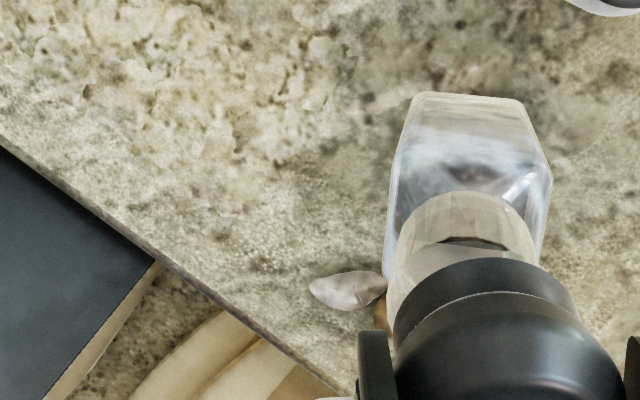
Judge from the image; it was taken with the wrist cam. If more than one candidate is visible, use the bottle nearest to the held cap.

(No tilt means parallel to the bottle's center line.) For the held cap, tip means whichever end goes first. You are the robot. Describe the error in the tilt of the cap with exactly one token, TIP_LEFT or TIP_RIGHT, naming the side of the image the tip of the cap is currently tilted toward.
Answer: TIP_LEFT

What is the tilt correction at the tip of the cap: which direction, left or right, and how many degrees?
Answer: Right, 7°

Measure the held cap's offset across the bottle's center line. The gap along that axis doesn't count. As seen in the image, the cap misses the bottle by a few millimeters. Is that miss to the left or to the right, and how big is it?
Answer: To the right, 4.9 mm

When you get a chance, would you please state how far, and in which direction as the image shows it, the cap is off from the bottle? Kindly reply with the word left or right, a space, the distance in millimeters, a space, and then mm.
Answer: right 4.9 mm

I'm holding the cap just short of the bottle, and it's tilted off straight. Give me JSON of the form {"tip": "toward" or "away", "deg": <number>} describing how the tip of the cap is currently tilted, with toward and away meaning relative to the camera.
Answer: {"tip": "toward", "deg": 9}

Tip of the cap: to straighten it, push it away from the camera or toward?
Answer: Away

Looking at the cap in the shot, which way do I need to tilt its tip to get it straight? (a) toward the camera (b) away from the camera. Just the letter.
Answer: b
